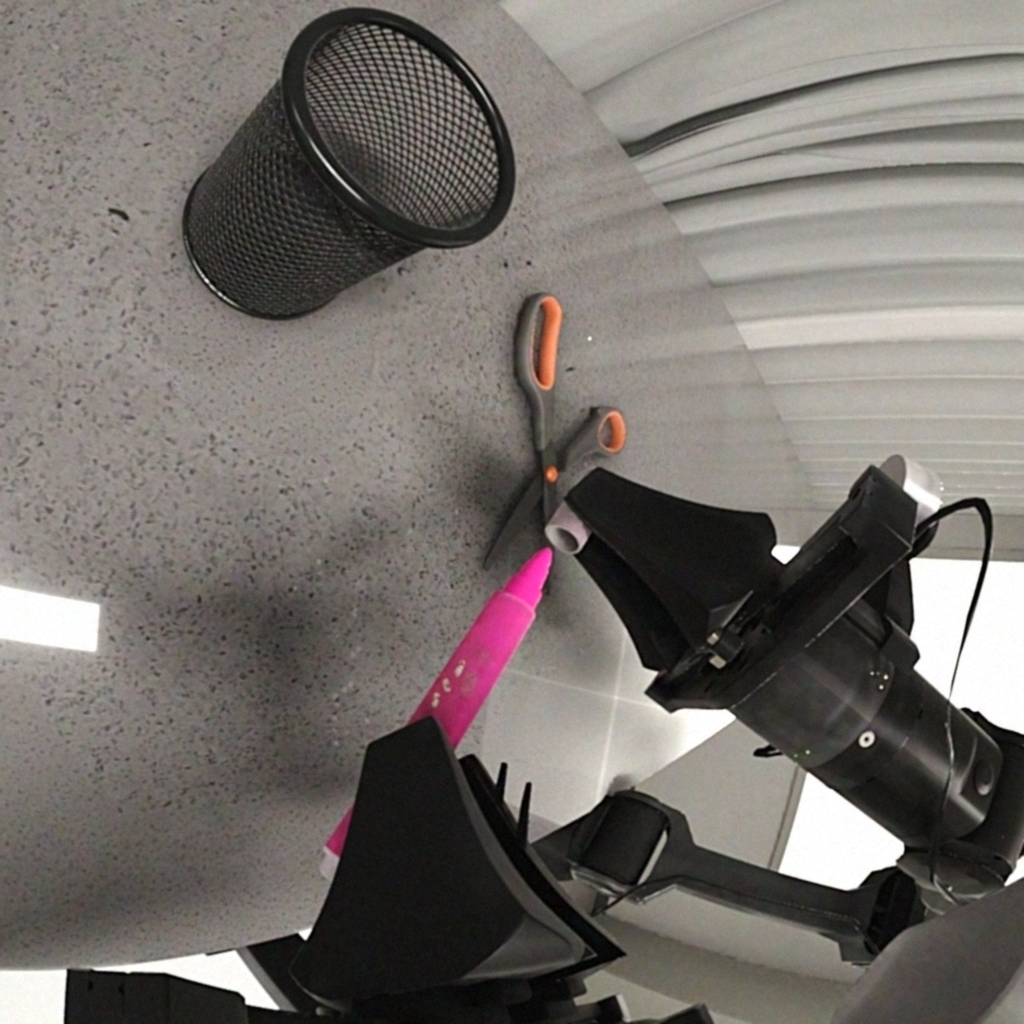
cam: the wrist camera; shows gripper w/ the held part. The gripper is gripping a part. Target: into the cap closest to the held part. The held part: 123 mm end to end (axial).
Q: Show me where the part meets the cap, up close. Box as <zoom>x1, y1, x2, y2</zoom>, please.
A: <zoom>490, 490, 620, 620</zoom>
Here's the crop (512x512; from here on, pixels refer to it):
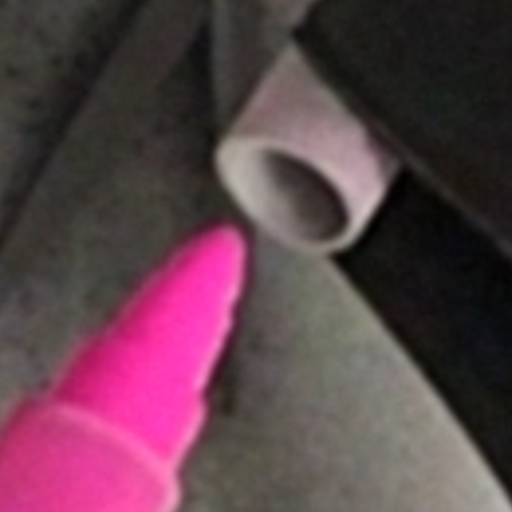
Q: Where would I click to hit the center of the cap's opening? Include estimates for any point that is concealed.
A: [289, 195]
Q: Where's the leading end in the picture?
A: [230, 233]
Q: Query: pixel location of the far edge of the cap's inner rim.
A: [269, 225]
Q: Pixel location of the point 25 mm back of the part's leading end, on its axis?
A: [94, 457]
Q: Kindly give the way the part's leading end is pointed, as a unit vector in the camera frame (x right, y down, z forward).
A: [0.47, -0.68, 0.57]
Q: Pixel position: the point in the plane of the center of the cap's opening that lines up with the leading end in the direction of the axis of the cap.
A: [287, 148]
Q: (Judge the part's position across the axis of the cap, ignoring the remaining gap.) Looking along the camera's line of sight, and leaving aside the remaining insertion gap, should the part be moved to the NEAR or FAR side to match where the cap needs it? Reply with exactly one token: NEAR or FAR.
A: FAR
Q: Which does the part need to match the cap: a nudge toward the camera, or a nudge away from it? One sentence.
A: It needs a nudge away from the camera.
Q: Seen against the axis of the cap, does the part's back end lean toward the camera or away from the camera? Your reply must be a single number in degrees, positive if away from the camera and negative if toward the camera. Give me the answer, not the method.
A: -2
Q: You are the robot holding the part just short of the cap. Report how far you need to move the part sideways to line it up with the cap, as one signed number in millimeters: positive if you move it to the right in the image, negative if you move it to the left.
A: +3 mm
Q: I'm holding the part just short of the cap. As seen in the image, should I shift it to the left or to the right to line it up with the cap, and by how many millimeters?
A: To the right, 3 mm
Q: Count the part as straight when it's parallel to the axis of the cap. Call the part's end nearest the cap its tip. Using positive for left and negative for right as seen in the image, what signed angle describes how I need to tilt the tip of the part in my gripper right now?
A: -2°
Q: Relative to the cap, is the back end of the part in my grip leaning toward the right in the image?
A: Yes
